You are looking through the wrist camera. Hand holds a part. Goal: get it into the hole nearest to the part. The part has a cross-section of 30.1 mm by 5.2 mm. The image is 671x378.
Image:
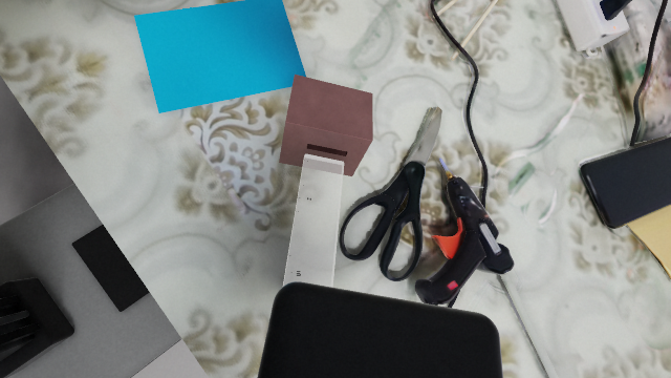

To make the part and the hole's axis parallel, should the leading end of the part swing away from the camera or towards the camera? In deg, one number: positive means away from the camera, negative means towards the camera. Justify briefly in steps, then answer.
Leading end at (324, 159)
50 mm back along its center line: (316, 221)
If it were straight, that would be at (318, 219)
The difference has a component of 1.9 px away from the camera
At about 0.62 px/mm, that's 1.9 / 0.62 = 3.1 mm
Its back end leans asin(3.1 / 50) = 4° that way, so its leading end points towards the camera
Final answer: 4
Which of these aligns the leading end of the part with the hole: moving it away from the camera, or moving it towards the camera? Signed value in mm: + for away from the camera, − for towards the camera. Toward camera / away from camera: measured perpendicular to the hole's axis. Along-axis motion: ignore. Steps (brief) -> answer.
Leading end at (324, 159), hole at (327, 150)
Gap along the axis ≈ 8.2 mm
Pushed straight in, it lands at (325, 150)
Its miss has a component of 0.6 px away from the camera
Scale that way ≈ 0.81 px/mm
Offset = 0.6 / 0.81 = 0.7 mm
Final answer: -0.7
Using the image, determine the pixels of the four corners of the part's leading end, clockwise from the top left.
(304, 153), (344, 161), (342, 164), (303, 157)
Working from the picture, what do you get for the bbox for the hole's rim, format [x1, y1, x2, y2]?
[306, 143, 347, 156]
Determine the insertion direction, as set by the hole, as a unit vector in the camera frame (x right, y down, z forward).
[0.06, -0.86, 0.51]
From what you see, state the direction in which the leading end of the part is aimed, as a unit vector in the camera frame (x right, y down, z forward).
[0.09, -0.88, 0.46]
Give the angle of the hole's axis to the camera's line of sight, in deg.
52°
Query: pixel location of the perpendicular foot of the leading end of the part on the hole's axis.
(326, 158)
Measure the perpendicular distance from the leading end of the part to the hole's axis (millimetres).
1.7 mm
